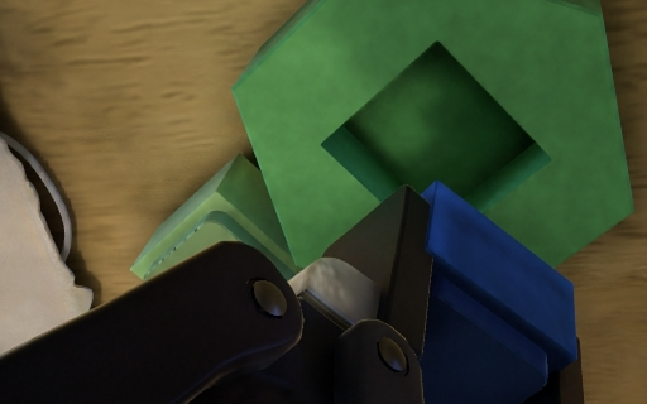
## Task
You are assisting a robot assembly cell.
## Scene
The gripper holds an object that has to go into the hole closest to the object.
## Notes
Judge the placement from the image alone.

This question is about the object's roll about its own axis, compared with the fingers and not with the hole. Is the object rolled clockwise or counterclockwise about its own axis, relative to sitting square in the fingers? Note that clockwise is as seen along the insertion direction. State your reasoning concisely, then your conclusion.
Across its leading end, its midline runs from [377, 234] to [512, 332]
Square in the fingers, that would run from [383, 229] to [506, 336]
So it's rolled about 5° counterclockwise
Final answer: Counterclockwise
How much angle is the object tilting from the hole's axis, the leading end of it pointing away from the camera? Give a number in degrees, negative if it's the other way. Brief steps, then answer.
If it were straight, the object would be seen about 34° from end-on
It's seen about 39° from end-on
Its tail end leans 39 - 34 = 5° away from the camera, so its leading end points toward the camera
Final answer: -5
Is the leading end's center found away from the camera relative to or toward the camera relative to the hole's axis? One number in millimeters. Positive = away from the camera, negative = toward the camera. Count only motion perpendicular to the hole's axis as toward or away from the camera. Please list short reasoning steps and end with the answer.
Leading end at [447, 284], hole at [435, 152]
Gap along the axis ≈ 29.8 mm
Pushed straight in, it lands at [458, 204]
Its miss has a component of 47.4 px away from the camera
Scale that way ≈ 4.36 px/mm
Offset = 47.4 / 4.36 = 10.9 mm
Final answer: +10.9
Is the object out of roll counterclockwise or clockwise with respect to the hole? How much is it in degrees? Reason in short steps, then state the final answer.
Across its leading end, its midline runs from [377, 234] to [512, 332]
Matched to the hole, that would run from [382, 229] to [506, 336]
So it's rolled about 5° counterclockwise
Final answer: 5° counterclockwise
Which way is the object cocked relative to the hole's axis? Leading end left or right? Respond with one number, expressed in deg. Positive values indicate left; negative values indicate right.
+1
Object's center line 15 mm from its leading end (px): [440, 341]
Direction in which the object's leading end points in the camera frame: [0.08, -0.57, 0.82]
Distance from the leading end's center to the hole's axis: 12.6 mm
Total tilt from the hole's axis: 5°
